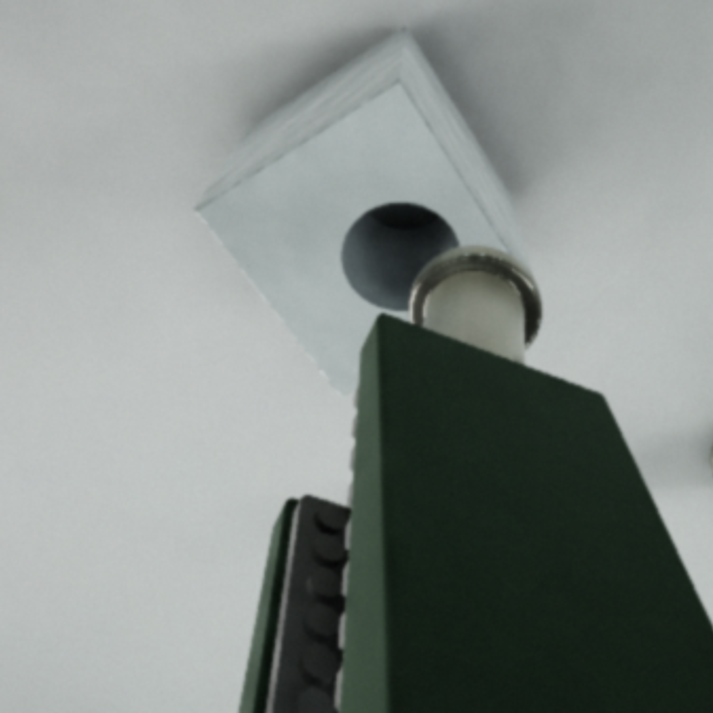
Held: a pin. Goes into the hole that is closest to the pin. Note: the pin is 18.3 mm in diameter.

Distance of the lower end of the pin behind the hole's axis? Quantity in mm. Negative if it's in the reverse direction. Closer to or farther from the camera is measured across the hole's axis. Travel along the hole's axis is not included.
-7
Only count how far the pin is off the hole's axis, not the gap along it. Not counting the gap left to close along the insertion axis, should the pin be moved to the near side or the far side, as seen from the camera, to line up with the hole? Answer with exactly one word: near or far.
far
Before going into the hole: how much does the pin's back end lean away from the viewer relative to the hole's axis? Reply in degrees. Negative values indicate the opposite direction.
-1
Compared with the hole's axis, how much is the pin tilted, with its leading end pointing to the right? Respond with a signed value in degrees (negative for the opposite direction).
5
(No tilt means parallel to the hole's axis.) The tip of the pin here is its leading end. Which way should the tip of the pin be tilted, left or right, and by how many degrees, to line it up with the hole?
Left, 5 degrees
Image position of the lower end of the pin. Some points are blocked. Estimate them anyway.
[475, 303]
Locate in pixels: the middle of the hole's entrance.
[401, 258]
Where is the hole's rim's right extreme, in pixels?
[461, 257]
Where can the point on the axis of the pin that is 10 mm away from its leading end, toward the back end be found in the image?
[472, 337]
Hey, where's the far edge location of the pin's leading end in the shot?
[474, 359]
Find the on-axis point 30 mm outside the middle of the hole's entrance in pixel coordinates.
[395, 344]
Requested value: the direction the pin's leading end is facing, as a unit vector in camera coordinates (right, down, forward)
[0.15, -0.42, 0.90]
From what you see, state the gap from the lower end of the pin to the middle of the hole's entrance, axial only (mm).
31 mm
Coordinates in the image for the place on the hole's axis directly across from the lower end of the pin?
[395, 348]
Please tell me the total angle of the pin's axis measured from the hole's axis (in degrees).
5°
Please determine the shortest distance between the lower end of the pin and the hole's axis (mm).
14 mm
